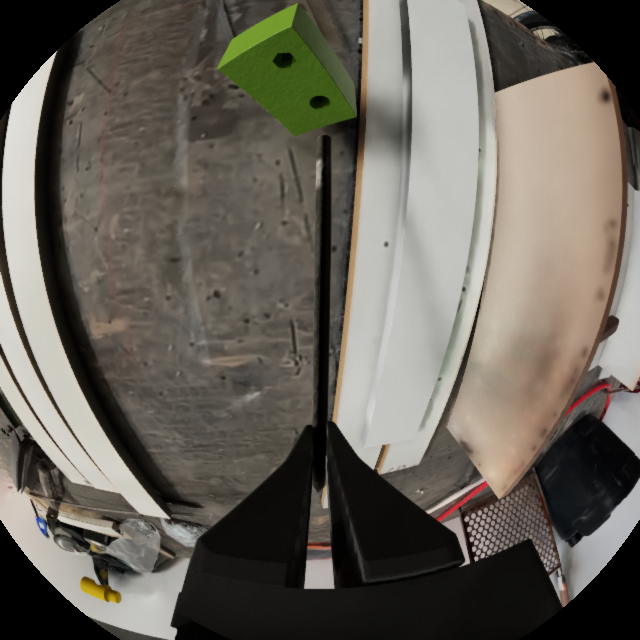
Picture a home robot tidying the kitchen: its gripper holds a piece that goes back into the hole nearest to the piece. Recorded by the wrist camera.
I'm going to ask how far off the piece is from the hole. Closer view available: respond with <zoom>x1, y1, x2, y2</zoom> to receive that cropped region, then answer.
<zoom>240, 80, 380, 220</zoom>
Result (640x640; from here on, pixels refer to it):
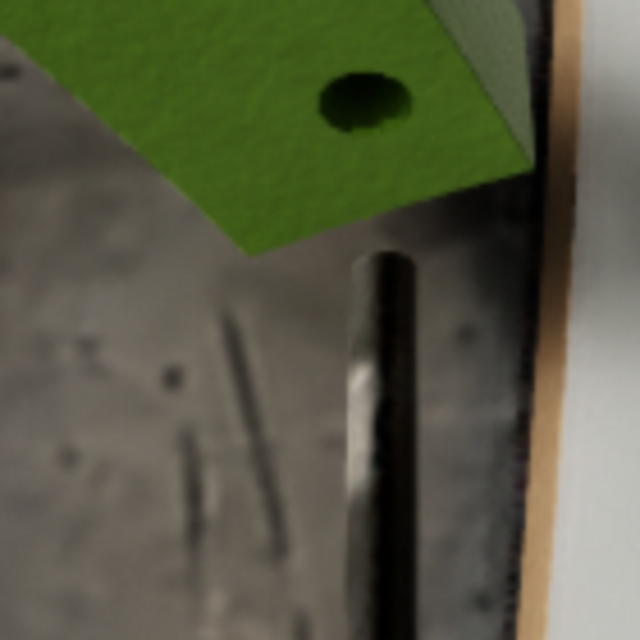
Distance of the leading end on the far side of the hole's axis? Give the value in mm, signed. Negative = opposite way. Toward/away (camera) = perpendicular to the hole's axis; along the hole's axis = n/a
6.2
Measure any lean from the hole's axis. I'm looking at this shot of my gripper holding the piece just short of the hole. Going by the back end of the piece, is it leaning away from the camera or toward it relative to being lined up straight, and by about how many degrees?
Away from the camera, 2°
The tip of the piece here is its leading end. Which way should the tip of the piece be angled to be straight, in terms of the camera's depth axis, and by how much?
Away from the camera, 2°
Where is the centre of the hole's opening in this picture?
(365, 104)
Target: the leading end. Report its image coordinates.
(384, 270)
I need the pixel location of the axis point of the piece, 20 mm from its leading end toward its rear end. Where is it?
(382, 422)
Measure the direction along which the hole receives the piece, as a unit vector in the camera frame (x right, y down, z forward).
[0.02, -1.00, 0.03]
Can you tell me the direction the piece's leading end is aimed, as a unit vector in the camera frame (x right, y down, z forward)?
[0.01, -1.00, -0.01]
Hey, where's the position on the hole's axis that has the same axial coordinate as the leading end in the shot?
(360, 232)
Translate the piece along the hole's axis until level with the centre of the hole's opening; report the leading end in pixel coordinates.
(387, 142)
